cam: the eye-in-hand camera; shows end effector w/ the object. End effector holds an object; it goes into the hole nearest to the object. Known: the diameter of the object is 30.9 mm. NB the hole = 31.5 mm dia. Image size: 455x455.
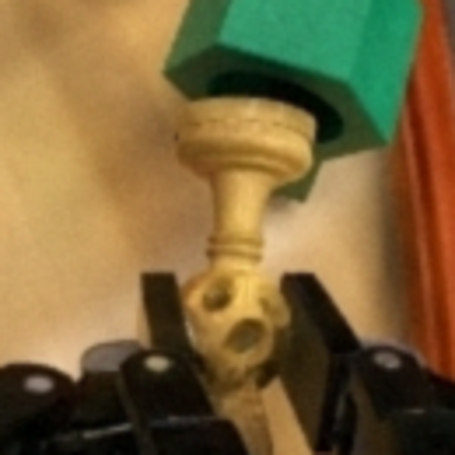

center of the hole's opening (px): (274, 109)
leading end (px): (244, 122)
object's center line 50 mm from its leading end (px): (228, 357)
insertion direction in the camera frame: [0.36, -0.91, 0.20]
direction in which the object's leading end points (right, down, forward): [0.11, -0.97, 0.20]
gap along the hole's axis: 5.1 mm
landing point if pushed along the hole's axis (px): (251, 102)
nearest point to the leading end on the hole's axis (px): (267, 130)
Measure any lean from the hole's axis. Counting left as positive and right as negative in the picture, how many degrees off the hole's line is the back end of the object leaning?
-15°
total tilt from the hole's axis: 15°
